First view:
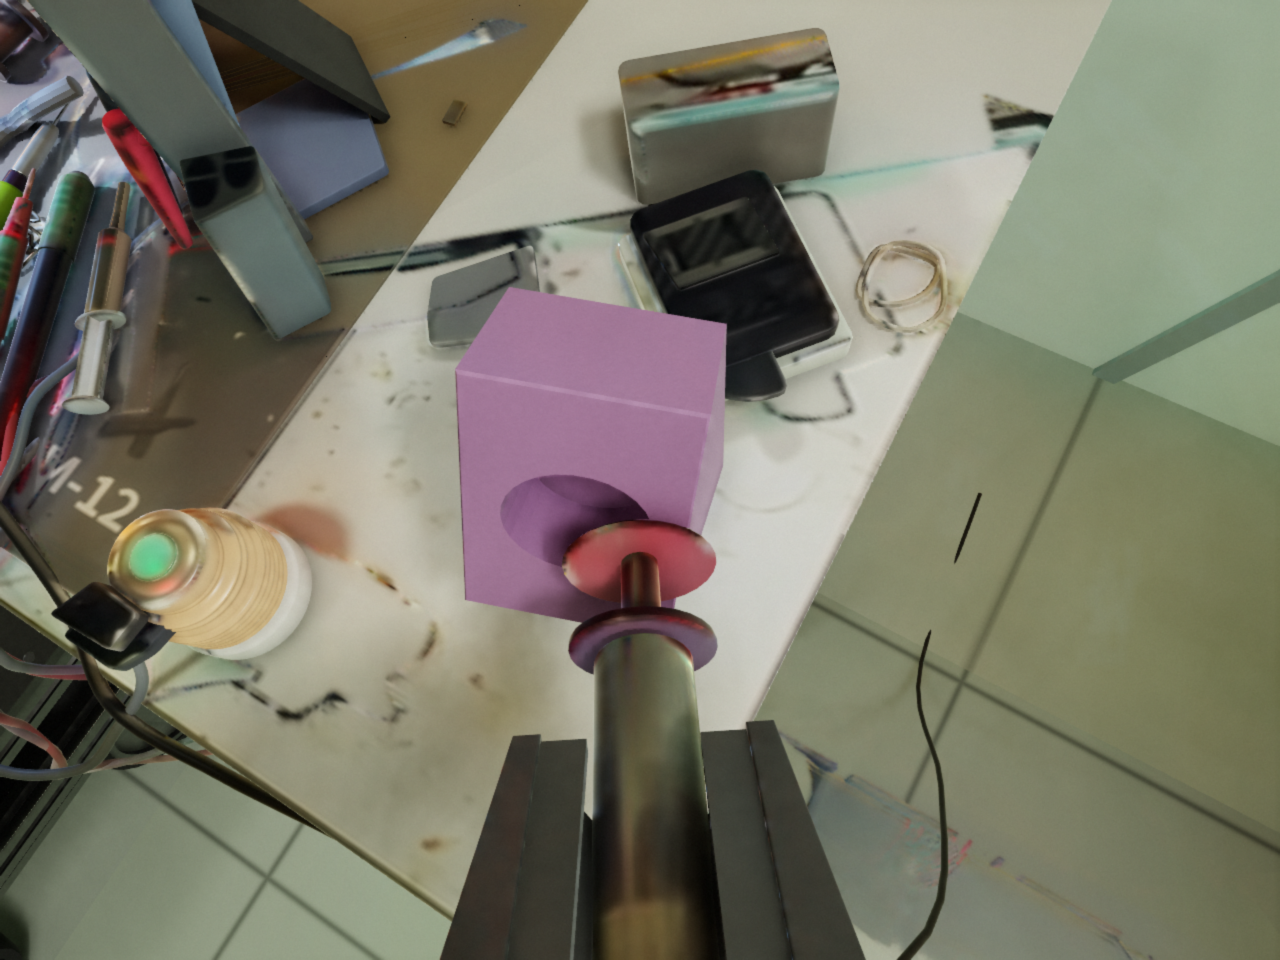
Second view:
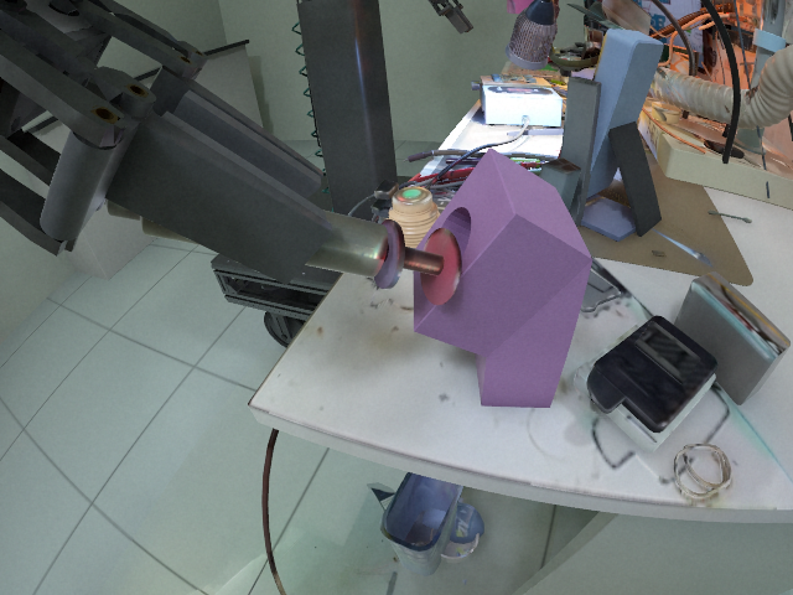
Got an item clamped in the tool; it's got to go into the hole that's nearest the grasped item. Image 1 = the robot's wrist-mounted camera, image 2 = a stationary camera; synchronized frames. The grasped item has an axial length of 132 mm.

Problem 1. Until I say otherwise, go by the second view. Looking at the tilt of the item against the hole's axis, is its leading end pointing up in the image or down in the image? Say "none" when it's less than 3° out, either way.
Up
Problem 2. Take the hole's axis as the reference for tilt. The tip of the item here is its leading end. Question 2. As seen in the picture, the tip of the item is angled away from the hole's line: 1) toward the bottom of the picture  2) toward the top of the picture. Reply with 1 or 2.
2
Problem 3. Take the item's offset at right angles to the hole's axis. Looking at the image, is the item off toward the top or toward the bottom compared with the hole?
It's off toward the bottom of the image.
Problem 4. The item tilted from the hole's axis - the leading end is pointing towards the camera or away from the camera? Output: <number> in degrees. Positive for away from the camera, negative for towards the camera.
+8
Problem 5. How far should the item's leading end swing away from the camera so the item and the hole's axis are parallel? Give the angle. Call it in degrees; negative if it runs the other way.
-8
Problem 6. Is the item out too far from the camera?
No
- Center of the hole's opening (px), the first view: x=575, y=524
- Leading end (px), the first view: x=639, y=556
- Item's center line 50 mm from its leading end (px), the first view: x=648, y=764
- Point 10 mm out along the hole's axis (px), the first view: x=565, y=555
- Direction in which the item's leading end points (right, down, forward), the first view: [-0.03, -0.67, 0.74]
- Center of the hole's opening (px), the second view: x=451, y=239
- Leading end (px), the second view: x=443, y=266
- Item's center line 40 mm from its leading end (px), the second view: x=346, y=244
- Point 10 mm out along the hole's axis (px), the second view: x=430, y=230
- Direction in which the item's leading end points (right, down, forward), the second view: [0.89, 0.16, 0.42]
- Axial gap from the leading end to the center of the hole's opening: 3 mm
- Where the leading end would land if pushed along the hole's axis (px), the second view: x=449, y=269
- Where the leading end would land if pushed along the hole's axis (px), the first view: x=641, y=547
